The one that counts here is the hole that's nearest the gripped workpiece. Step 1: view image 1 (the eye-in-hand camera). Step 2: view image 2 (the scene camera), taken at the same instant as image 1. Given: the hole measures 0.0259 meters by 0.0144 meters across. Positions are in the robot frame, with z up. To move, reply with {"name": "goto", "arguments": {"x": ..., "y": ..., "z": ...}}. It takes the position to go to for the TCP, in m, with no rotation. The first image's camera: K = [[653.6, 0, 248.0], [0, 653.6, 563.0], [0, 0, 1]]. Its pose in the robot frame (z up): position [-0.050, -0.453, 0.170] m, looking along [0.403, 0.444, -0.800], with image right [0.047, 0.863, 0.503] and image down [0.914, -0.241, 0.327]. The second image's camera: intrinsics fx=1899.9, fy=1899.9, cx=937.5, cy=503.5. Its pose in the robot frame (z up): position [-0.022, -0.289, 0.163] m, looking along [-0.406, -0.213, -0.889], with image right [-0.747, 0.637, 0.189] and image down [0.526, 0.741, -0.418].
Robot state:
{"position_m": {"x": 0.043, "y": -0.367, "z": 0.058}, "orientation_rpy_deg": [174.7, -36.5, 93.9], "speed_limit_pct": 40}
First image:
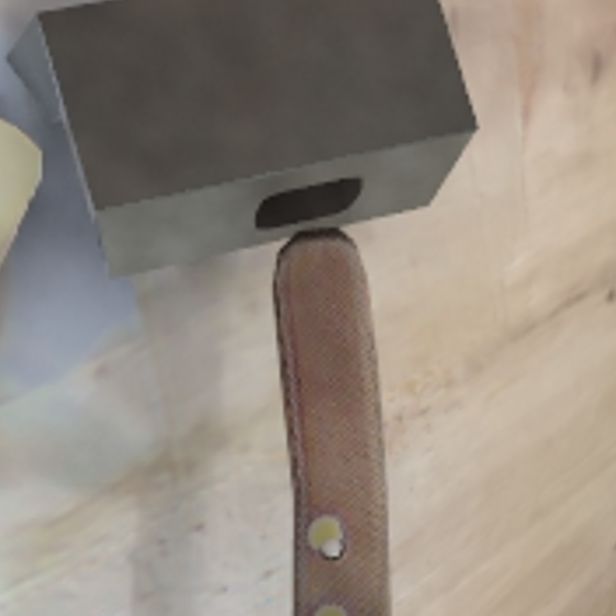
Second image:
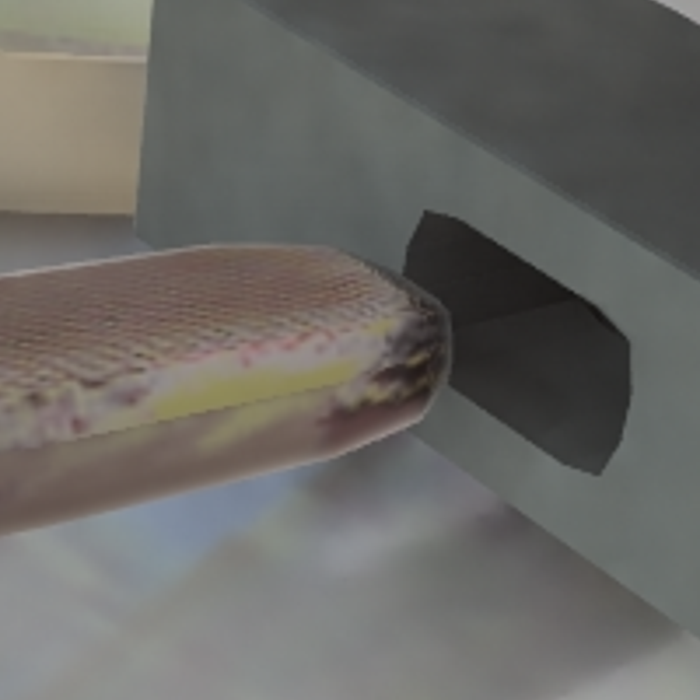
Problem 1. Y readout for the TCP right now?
-0.367

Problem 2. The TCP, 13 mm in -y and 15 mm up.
{"name": "goto", "arguments": {"x": 0.043, "y": -0.380, "z": 0.073}}
